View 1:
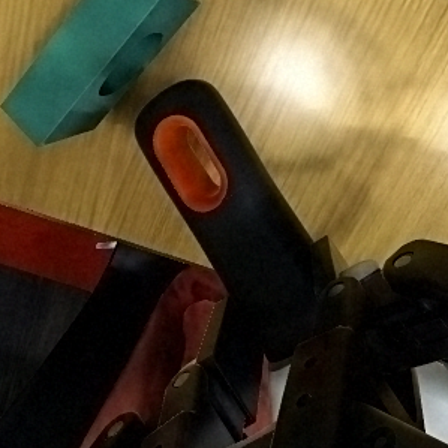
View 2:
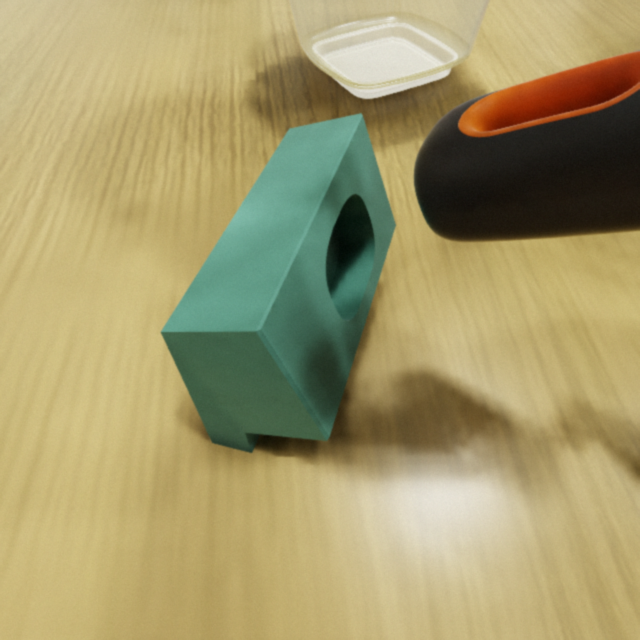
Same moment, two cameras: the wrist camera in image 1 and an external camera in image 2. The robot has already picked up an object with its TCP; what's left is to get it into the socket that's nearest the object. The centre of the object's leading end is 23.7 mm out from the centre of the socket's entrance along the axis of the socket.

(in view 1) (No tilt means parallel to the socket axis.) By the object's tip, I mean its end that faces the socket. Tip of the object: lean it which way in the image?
Left
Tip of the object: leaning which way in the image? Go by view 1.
Right
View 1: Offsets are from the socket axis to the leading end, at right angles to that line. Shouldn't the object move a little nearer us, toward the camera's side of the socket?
No
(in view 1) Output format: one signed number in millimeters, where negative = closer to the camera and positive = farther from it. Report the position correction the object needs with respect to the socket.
19.6
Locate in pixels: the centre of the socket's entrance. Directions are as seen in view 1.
[130, 64]
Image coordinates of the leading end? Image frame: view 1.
[162, 93]
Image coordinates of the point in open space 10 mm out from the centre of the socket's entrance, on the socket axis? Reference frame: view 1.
[146, 80]
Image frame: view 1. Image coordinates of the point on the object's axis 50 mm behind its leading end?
[233, 202]
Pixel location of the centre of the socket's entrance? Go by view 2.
[352, 255]
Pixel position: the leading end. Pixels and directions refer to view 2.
[429, 170]
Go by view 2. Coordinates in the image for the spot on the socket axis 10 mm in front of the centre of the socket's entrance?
[387, 252]
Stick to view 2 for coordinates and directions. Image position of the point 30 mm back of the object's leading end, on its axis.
[563, 156]
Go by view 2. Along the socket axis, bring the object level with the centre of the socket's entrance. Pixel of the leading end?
[339, 184]
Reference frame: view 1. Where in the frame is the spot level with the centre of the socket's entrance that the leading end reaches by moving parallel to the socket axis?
[121, 52]
